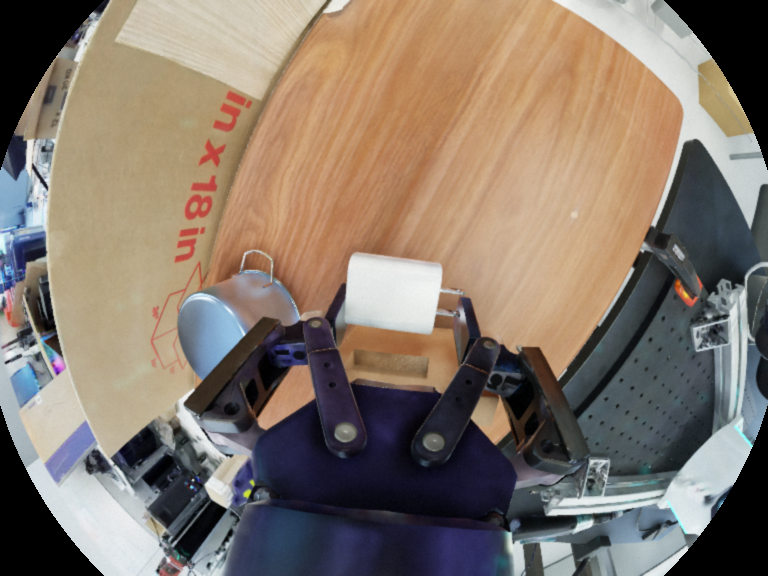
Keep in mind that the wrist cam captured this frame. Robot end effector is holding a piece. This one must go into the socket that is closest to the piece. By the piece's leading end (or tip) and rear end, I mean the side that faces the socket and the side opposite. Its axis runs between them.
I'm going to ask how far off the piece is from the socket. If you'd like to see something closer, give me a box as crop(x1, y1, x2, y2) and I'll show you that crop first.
crop(330, 230, 510, 410)
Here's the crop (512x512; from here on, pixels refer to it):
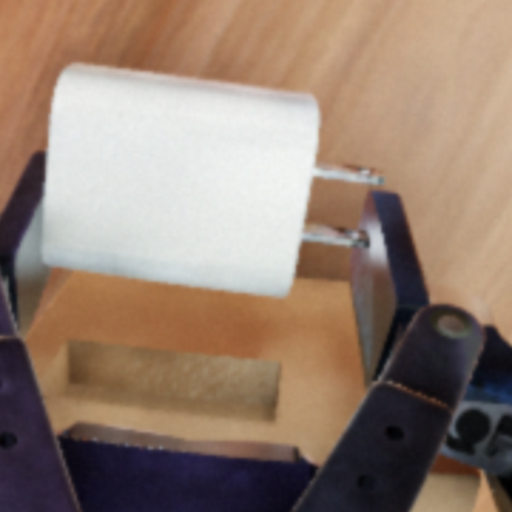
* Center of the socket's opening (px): (162, 378)
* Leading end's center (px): (165, 272)
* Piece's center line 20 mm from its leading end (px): (178, 177)
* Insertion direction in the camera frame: [-0.02, 0.96, 0.26]
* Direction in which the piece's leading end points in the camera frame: [-0.11, 0.96, 0.27]
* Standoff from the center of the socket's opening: 23.4 mm
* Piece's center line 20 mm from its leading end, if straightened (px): (168, 176)
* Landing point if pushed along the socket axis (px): (162, 373)
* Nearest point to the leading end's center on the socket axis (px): (166, 276)

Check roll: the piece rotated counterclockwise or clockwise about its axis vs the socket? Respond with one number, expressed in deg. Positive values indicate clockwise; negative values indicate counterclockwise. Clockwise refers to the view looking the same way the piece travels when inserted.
-6

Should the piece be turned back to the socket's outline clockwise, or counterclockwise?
clockwise

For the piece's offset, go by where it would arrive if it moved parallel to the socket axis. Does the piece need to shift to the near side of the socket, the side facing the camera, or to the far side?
near

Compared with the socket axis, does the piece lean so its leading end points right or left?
Left
